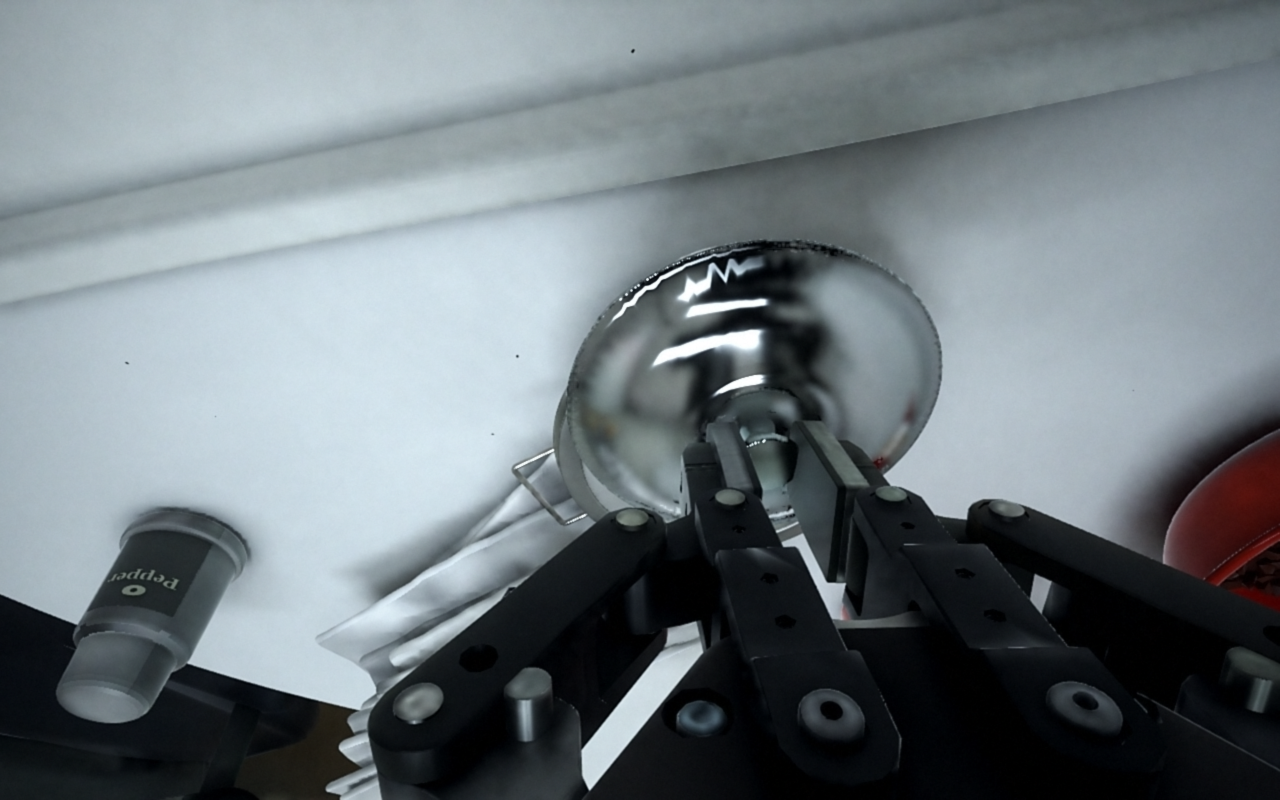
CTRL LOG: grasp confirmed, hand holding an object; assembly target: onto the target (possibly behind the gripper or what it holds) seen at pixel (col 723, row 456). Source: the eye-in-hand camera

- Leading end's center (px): (752, 407)
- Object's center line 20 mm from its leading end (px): (765, 461)
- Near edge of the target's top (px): (691, 323)
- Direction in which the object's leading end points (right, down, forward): [-0.04, -0.64, 0.77]
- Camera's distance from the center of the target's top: 21.1 cm
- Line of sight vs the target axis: 46 degrees
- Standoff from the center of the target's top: 11 mm
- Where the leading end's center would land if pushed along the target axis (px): (745, 381)
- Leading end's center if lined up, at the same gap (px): (728, 482)
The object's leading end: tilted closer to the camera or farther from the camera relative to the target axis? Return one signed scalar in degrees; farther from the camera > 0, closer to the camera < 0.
1
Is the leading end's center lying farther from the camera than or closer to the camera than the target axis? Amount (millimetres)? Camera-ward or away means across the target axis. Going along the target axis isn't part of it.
Closer, 27 mm
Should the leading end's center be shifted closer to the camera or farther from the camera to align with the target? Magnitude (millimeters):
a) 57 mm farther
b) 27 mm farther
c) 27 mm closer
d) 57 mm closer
b
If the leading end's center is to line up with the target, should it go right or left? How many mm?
Left, 11 mm
